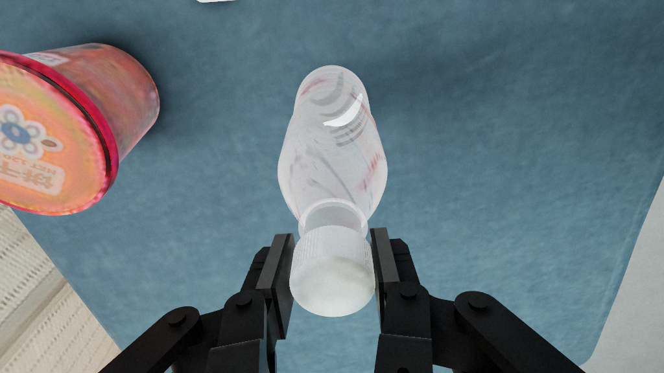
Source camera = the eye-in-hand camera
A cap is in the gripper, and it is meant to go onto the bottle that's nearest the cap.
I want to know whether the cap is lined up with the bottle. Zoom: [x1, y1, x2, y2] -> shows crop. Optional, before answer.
[250, 160, 400, 310]
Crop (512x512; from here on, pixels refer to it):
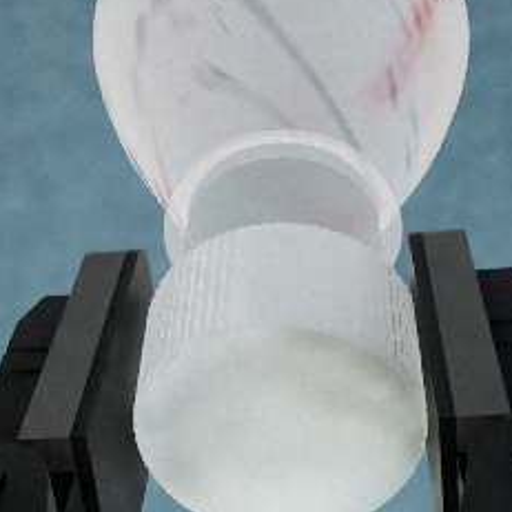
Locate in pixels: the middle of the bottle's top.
(282, 236)
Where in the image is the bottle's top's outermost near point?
(281, 137)
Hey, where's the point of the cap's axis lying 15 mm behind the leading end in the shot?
(280, 420)
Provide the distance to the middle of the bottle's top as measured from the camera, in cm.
16.3 cm
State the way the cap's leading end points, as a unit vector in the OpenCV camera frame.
[0.02, -0.49, 0.87]
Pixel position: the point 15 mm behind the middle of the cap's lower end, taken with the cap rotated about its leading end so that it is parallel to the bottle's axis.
(283, 424)
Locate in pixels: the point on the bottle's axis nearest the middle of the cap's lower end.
(283, 329)
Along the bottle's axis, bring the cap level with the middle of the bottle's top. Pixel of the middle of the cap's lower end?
(282, 238)
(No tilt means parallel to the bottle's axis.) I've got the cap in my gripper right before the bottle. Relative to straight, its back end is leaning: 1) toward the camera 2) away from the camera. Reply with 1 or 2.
1
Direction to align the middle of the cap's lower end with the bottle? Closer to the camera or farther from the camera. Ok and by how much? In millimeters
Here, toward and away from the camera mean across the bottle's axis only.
0 mm
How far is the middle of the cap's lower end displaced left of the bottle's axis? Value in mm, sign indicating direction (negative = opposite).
0
